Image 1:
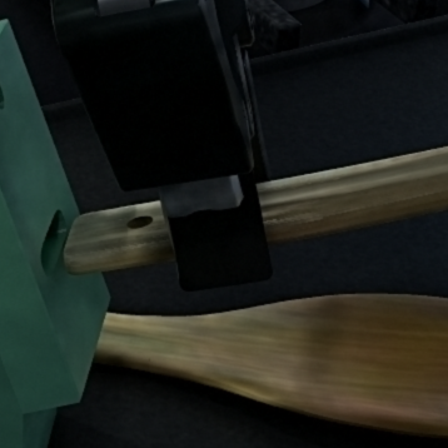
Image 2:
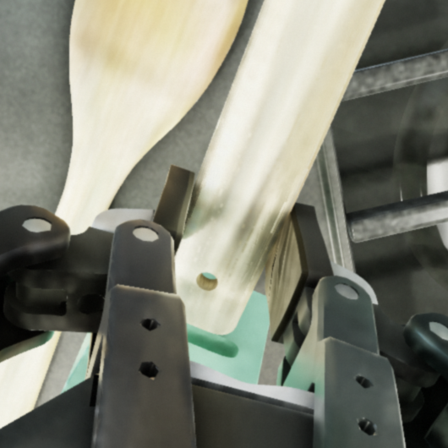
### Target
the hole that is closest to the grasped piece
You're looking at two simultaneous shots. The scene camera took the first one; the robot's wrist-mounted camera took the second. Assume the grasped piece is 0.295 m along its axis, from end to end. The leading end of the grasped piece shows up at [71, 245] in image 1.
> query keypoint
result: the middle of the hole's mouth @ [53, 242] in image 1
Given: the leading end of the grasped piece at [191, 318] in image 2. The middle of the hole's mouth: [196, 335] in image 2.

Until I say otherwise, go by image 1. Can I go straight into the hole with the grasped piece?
No. Move the grasped piece 1.7 mm toward the top of the picture and 4.4 mm nearer to the camera. Then push it straight in.
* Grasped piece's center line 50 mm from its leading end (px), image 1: [275, 200]
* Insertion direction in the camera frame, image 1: [-0.92, 0.24, 0.32]
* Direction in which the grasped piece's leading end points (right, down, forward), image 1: [-0.93, 0.23, 0.30]
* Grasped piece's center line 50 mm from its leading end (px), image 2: [245, 188]
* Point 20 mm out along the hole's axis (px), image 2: [216, 291]
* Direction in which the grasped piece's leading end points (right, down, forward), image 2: [-0.30, 0.77, 0.56]
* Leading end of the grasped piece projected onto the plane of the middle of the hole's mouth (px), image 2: [189, 324]
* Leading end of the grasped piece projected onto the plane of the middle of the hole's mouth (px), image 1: [60, 248]

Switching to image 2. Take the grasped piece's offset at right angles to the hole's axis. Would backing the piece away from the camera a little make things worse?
Yes

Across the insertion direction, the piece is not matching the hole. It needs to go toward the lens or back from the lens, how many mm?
Toward the lens, 3.2 mm.

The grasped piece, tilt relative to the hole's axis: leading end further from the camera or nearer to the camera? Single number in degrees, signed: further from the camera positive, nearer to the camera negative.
-0.9

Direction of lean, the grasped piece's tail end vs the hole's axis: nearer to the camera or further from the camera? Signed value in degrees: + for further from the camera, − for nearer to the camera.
+0.9
